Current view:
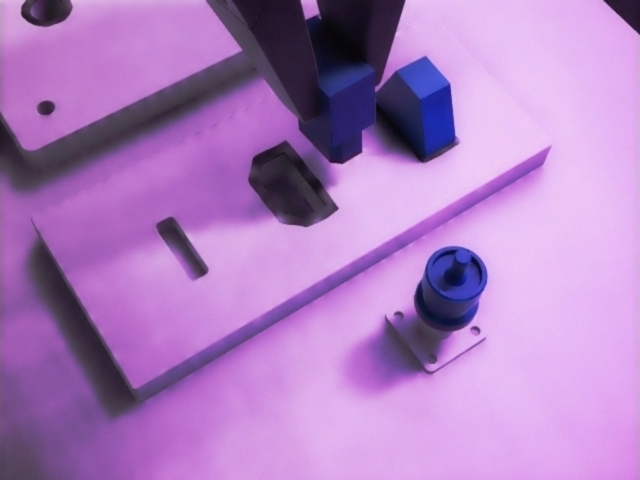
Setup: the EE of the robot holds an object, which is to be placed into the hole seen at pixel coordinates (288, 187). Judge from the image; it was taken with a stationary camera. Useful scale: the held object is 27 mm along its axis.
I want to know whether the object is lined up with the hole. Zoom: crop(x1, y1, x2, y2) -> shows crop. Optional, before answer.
crop(210, 0, 450, 240)
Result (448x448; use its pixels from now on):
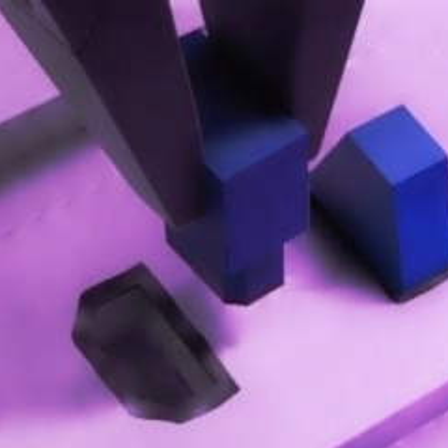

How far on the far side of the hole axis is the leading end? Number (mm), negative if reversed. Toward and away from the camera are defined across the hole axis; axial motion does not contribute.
9.0

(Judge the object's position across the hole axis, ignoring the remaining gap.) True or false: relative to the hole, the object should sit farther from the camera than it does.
False

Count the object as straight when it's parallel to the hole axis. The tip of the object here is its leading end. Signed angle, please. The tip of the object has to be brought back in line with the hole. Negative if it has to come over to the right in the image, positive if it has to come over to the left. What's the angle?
5.3°

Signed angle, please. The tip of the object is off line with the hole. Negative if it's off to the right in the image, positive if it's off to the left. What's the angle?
-5.3°

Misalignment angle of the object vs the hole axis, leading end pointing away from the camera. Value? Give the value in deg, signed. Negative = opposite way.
-4.9

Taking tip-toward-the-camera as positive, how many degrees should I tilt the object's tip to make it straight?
-4.9 degrees
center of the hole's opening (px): (146, 349)
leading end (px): (220, 257)
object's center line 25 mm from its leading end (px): (210, 113)
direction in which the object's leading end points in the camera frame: [0.05, 0.56, 0.83]
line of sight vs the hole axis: 32.2°
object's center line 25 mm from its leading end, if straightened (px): (230, 127)
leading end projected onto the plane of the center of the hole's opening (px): (217, 293)
